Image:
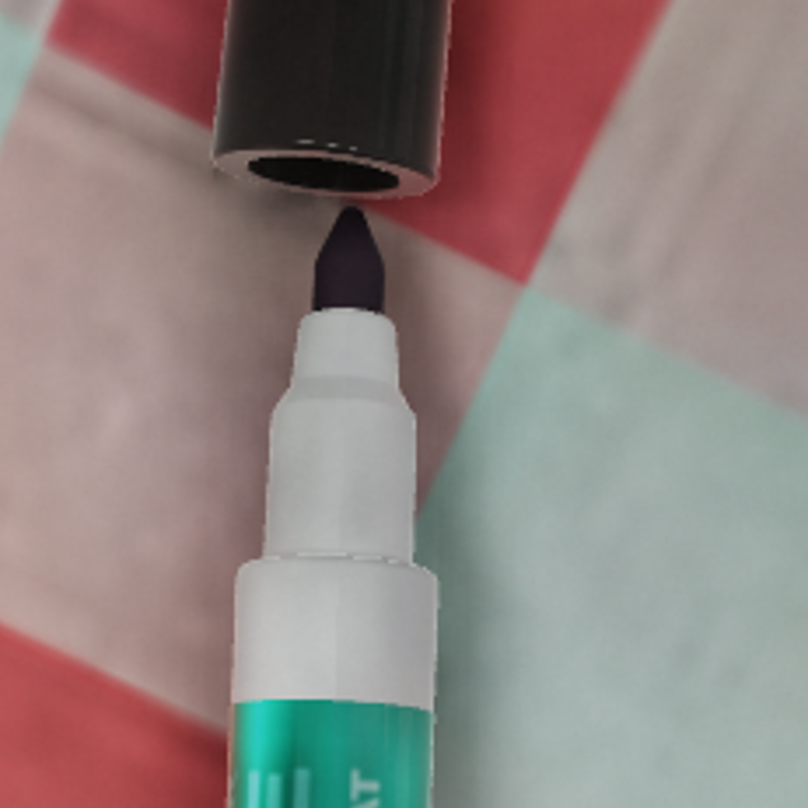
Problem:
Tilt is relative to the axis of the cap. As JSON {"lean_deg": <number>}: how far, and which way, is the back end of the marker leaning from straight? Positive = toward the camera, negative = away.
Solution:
{"lean_deg": 9}
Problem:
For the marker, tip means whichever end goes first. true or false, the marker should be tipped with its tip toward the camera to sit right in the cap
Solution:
true
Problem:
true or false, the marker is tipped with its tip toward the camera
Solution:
false
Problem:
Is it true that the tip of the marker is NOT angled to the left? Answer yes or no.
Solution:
no
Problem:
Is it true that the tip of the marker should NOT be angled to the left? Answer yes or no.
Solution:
yes
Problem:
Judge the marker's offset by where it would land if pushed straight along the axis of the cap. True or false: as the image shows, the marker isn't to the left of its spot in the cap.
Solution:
True
